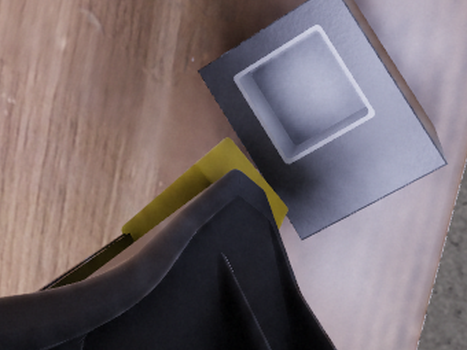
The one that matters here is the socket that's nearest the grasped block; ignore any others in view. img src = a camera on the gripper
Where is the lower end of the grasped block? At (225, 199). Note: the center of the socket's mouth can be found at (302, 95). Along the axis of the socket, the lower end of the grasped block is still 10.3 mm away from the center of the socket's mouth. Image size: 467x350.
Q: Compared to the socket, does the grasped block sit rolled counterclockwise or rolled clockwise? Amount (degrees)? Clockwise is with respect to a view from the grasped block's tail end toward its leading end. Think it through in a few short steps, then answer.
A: Across its leading end, its midline runs from (196, 162) to (255, 236)
Matched to the socket, that would run from (201, 158) to (250, 240)
So it's rolled about 9° counterclockwise
=> Counterclockwise, 9 deg
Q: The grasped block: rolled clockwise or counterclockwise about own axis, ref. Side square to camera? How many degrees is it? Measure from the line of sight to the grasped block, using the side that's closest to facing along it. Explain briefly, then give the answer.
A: Across its leading end, its midline runs from (196, 162) to (255, 236)
Square to the camera, that would run from (191, 168) to (261, 231)
So it's rolled about 10° clockwise
=> Clockwise, 10 deg
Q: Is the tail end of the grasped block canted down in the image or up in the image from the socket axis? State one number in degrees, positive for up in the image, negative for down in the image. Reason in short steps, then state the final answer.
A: Leading end at (225, 199)
10 mm back along its center line: (213, 214)
If it were straight, that would be at (213, 216)
The difference has a component of 1.2 px up in the image
At about 3.9 px/mm, that's 1.2 / 3.9 = 0.3 mm
Its tail end leans asin(0.3 / 10) = 2° that way, so its leading end points down in the image
=> 2
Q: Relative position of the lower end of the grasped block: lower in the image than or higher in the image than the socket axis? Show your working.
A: Leading end at (225, 199), socket at (302, 95)
Gap along the axis ≈ 10.3 mm
Pushed straight in, it lands at (236, 184)
Its miss has a component of 93.3 px down in the image
Scale that way ≈ 3.47 px/mm
Offset = 93.3 / 3.47 = 26.9 mm
=> Lower
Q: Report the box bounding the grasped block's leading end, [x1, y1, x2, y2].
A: [164, 134, 290, 263]
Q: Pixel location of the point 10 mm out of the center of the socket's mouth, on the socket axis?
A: (296, 103)
